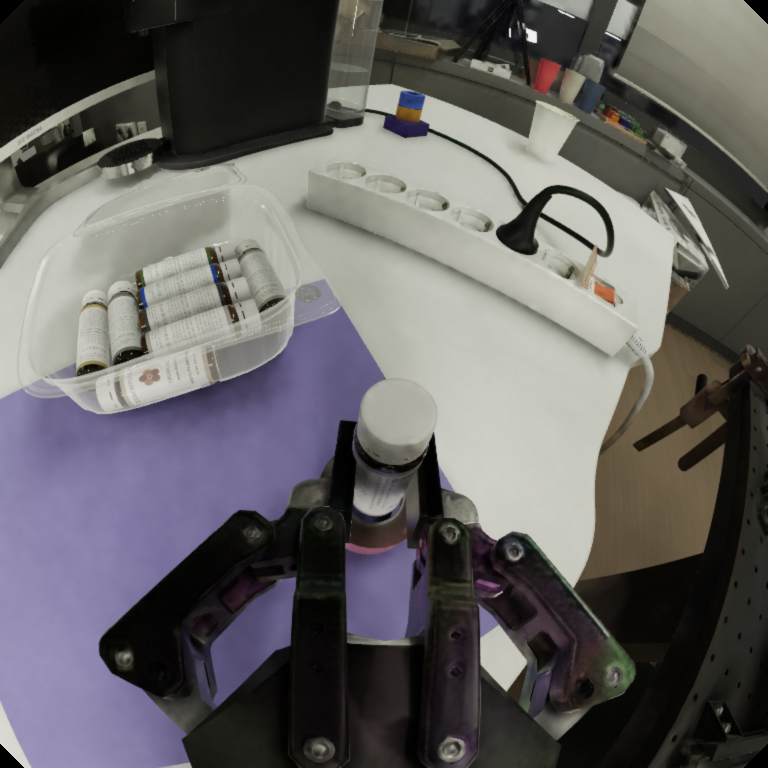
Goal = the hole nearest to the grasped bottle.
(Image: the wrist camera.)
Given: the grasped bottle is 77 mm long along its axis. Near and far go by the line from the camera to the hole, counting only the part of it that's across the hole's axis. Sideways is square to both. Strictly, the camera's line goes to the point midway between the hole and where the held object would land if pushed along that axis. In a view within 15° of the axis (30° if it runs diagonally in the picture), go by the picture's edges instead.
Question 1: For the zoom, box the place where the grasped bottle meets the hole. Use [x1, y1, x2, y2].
[290, 380, 450, 540]
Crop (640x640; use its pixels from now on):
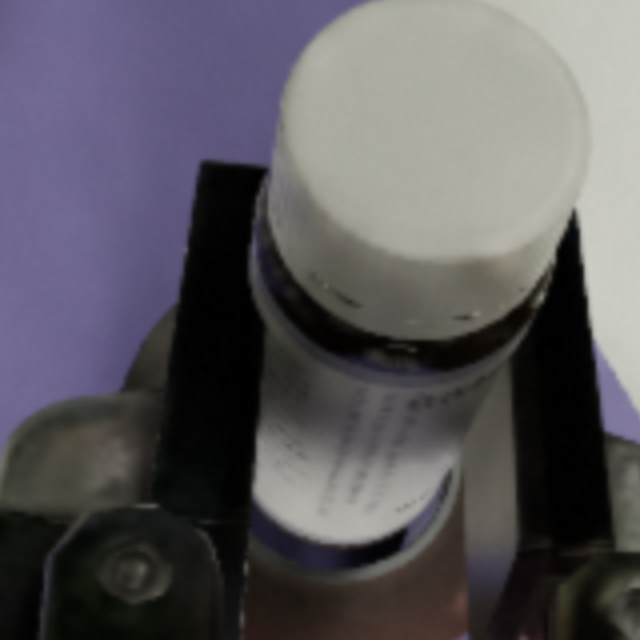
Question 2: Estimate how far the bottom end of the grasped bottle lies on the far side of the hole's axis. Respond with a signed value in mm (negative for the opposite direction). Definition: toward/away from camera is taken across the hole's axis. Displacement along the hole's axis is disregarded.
0
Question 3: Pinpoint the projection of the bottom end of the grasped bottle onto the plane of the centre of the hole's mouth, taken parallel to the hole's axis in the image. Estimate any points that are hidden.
[335, 458]
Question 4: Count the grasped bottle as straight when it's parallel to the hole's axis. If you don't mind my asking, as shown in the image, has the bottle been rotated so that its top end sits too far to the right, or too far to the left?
Its top end sits 4° too far to the left.
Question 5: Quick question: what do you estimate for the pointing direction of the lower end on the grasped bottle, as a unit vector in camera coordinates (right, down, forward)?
[-0.11, 0.56, 0.82]
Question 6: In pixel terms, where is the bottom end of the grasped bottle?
[338, 453]
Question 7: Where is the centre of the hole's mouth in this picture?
[337, 457]
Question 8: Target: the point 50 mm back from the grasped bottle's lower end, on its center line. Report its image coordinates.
[391, 278]
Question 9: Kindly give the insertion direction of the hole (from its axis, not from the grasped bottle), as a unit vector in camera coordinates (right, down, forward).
[-0.16, 0.53, 0.83]
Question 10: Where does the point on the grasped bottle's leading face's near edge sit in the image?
[290, 538]
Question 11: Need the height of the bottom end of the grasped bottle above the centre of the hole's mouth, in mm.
2 mm
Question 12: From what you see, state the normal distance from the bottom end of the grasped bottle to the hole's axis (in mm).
0 mm
